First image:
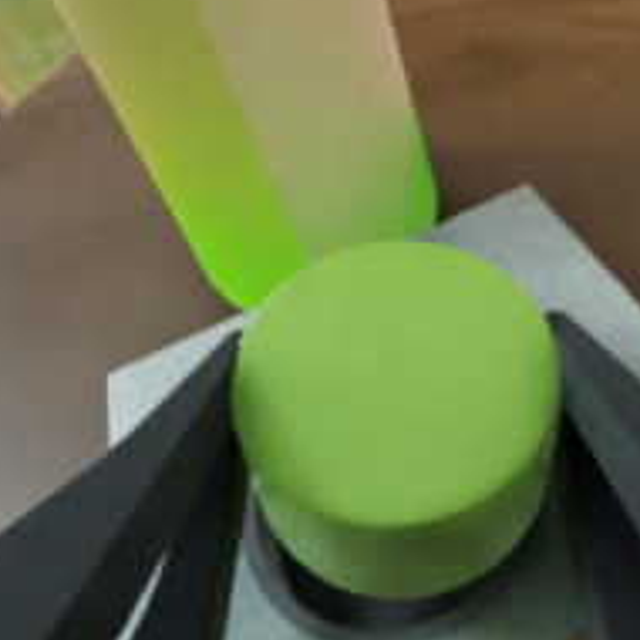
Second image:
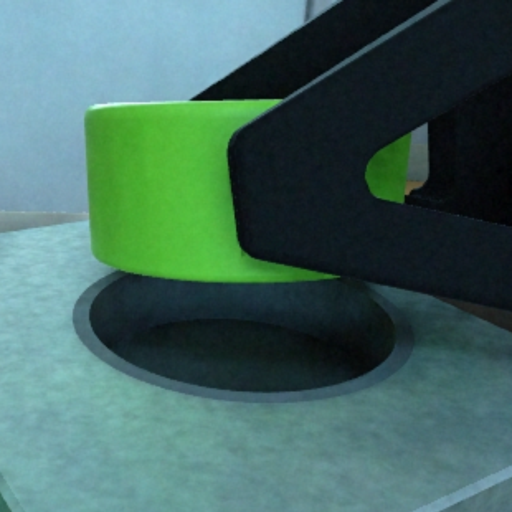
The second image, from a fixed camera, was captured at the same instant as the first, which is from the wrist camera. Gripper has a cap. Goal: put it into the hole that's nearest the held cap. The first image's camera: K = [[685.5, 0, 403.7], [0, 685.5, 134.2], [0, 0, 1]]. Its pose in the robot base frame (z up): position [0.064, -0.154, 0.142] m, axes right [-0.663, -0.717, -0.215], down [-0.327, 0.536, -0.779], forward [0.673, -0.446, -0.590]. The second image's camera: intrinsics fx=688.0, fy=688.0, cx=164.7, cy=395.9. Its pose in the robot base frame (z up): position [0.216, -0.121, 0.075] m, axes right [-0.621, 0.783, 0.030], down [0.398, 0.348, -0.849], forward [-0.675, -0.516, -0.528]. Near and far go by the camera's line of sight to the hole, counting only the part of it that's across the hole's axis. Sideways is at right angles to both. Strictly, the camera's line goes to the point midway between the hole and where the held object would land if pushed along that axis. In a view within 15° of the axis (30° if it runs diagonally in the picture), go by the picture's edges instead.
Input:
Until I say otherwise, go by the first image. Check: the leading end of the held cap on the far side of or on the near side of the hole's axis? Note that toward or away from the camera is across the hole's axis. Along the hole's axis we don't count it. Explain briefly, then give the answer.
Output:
The first image: bottom at [401, 435], hole at [390, 463]
The second image: bottom at [241, 250], hole at [240, 313]
Let g be the gap along the axis, d the offset away from the first image's camera, and s the offset to the right in the first image
s ≈ 3.7 mm
In the first image it looks 2.9 mm out along the axis: 0.5 g + 0.86 d - 0.02 s = 2.9
In the second image it looks 10.0 mm out along the axis: 0.91 g - 0.26 d + 0.32 s = 10.0
Solving: g = 9.2 mm, d = -1.9 mm
Answer: Near side

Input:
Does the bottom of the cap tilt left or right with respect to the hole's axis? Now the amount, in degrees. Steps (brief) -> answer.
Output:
Bottom at [401, 435]
20 mm back along its center line: [395, 361]
If it were straight, that would be at [372, 365]
The difference has a component of 22.5 px right
At about 6.84 px/mm, that's 22.5 / 6.84 = 3.3 mm
Its top leans asin(3.3 / 20) = 9° that way, so its bottom points left
Answer: Left, 9°
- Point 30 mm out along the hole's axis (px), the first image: [344, 363]
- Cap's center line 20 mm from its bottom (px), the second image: [244, 117]
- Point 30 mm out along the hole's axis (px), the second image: [259, 118]
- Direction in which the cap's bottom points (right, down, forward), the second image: [0.01, 0.93, 0.38]
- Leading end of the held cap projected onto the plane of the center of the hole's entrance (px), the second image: [236, 303]
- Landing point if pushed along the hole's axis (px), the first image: [413, 462]

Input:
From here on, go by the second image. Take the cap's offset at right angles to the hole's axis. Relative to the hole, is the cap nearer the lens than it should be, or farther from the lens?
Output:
Farther
